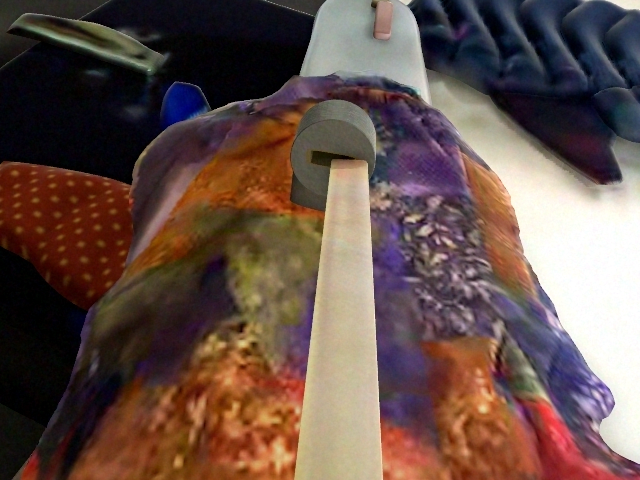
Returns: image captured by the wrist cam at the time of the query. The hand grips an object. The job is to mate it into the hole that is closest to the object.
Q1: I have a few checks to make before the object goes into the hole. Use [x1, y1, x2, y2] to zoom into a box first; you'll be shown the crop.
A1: [300, 120, 440, 260]
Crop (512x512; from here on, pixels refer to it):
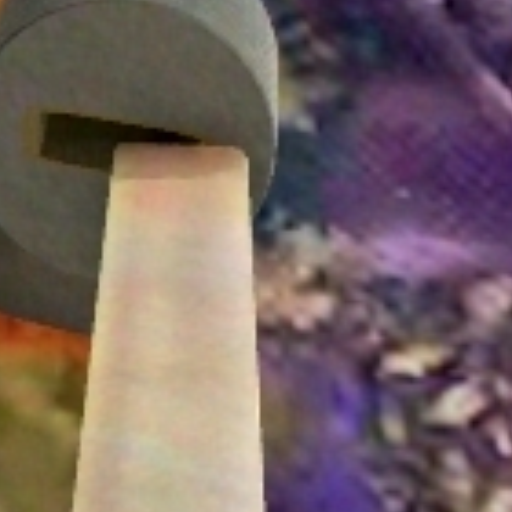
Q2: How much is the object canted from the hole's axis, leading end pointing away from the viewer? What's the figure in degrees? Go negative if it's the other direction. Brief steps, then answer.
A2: If it were straight, the object would be seen about 26° from end-on
It's seen about 20° from end-on
Its tail end leans 26 - 20 = 6° toward the viewer, so its leading end points away from the viewer
Answer: +6
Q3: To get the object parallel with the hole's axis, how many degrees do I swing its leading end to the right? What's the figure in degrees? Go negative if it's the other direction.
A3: +1
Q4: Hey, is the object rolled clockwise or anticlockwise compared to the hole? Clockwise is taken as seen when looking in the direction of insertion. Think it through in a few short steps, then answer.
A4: Across its leading end, its midline runs from (117, 147) to (245, 154)
Matched to the hole, that would run from (118, 140) to (244, 161)
So it's rolled about 7° anticlockwise
Answer: Anticlockwise
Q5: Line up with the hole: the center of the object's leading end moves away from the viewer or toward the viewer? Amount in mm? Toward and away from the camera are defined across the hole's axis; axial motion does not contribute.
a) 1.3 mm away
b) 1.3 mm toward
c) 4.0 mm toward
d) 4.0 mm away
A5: a
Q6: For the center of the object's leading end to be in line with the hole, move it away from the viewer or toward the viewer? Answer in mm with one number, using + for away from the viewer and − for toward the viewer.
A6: +1.3
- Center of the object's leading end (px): (181, 151)
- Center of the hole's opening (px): (119, 147)
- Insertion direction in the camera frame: [0.09, -0.55, 0.83]
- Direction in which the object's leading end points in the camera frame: [0.06, -0.46, 0.88]
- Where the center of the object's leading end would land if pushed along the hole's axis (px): (181, 148)
